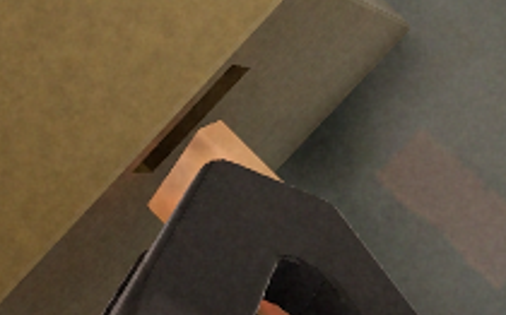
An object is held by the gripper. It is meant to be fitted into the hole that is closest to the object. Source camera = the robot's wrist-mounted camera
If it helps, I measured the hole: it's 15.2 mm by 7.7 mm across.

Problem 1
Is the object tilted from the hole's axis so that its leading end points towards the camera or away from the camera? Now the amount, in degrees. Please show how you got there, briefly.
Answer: If it were straight, the object would be seen about 79° from end-on
It's seen about 74° from end-on
Its rear end leans 79 - 74 = 5° towards the camera, so its leading end points away from the camera
Answer: Away, 5 deg
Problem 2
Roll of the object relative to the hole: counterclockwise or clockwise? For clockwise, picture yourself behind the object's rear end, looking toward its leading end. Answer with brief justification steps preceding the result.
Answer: Across its leading end, its midline runs from (157, 200) to (210, 124)
Matched to the hole, that would run from (146, 203) to (220, 122)
So it's rolled about 25° counterclockwise
Answer: Counterclockwise
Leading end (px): (183, 163)
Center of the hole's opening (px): (191, 119)
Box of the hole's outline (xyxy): [130, 64, 250, 173]
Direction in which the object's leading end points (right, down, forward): [-0.69, -0.67, 0.28]
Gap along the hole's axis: 3.0 mm
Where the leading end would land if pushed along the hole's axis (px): (163, 142)
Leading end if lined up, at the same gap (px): (211, 139)
